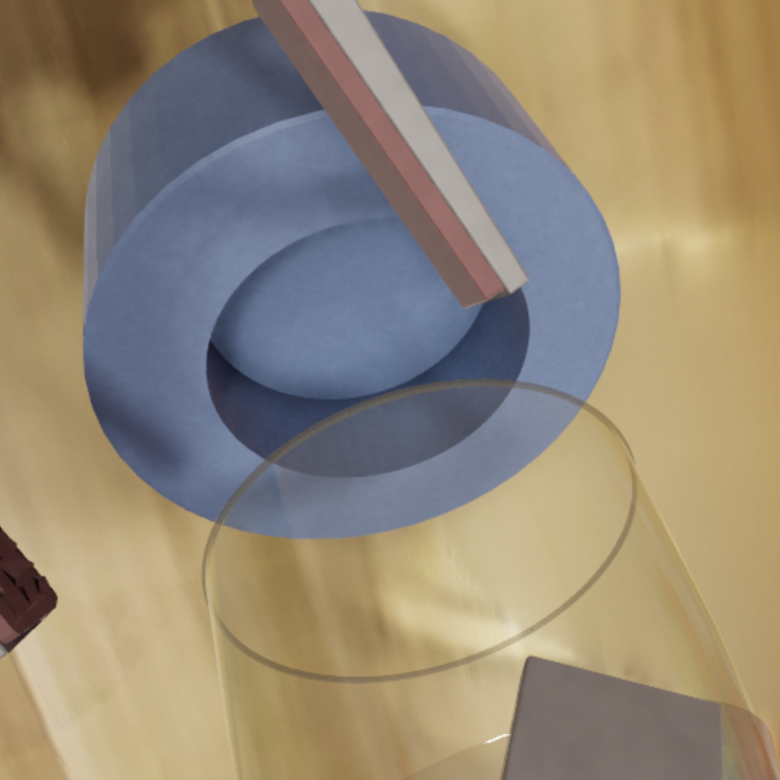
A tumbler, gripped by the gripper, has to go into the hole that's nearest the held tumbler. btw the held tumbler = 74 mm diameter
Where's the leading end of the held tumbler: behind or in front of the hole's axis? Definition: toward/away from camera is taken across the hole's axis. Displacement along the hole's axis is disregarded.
in front
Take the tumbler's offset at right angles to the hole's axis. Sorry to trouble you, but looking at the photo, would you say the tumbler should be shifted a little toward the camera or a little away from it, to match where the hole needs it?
away
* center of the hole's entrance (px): (376, 361)
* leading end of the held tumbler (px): (433, 548)
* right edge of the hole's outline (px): (528, 311)
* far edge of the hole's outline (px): (412, 465)
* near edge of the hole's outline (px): (330, 226)
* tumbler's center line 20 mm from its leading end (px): (465, 647)
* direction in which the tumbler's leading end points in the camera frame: [-0.31, -0.65, 0.69]
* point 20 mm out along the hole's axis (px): (396, 417)
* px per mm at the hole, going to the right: 4.3
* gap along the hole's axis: 70.9 mm
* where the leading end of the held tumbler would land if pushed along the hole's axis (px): (351, 307)
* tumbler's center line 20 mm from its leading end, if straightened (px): (467, 647)
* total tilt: 0.6 degrees
